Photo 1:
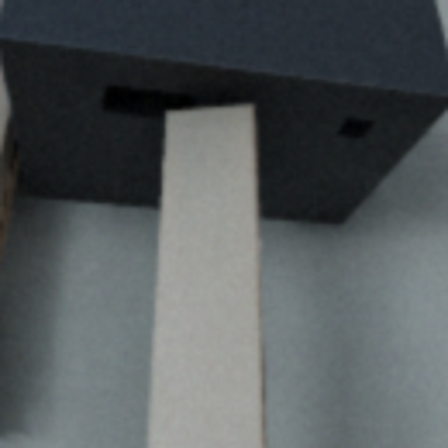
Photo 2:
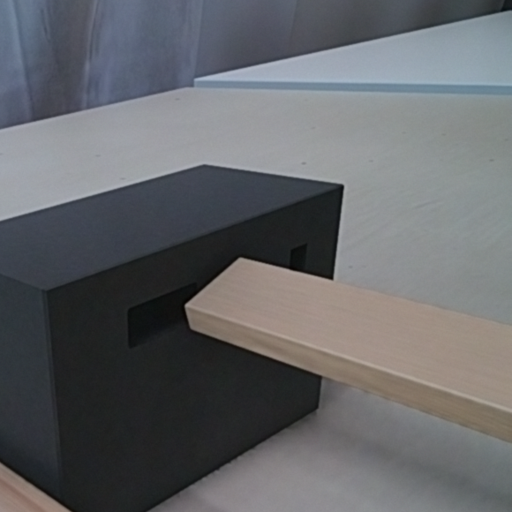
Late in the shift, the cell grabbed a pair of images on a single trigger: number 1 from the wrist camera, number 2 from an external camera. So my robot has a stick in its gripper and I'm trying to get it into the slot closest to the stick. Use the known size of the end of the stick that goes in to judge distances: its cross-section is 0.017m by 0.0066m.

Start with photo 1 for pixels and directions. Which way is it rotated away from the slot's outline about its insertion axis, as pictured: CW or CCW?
CCW
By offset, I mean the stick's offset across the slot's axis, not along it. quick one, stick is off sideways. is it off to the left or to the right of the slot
to the right
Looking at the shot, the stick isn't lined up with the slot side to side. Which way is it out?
Right
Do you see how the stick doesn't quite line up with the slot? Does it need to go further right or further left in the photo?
It needs to go further left.
